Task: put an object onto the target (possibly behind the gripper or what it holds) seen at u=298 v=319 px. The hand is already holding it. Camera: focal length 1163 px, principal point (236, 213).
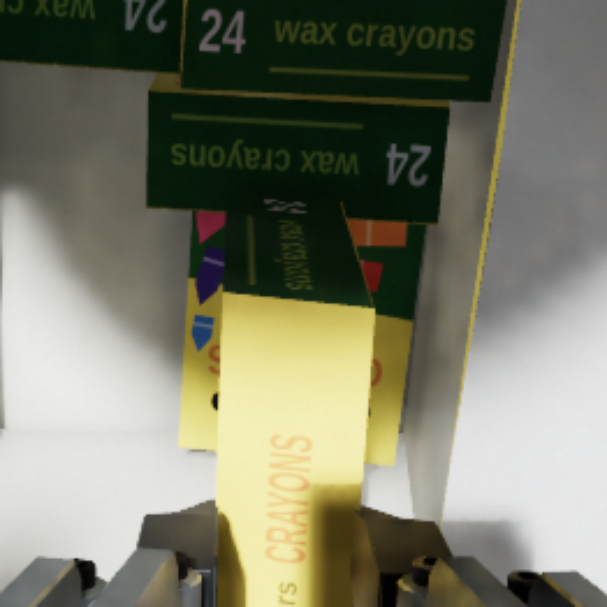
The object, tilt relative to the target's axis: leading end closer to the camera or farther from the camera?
farther
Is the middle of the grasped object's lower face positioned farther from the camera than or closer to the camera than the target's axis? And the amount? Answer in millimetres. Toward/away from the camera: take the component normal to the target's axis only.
closer, 14.3 mm
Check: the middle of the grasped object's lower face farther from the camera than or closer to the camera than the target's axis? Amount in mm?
closer, 14.3 mm
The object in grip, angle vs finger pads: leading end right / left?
right
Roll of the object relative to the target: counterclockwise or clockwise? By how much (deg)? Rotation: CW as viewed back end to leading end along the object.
counterclockwise, 2°
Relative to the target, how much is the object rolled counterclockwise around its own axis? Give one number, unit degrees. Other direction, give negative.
2
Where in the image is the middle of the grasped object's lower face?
(274, 386)
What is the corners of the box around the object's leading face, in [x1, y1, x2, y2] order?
[213, 191, 342, 563]
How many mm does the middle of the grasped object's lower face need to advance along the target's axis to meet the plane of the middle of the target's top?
68.6 mm
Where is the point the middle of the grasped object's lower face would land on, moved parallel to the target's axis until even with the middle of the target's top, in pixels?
(277, 275)
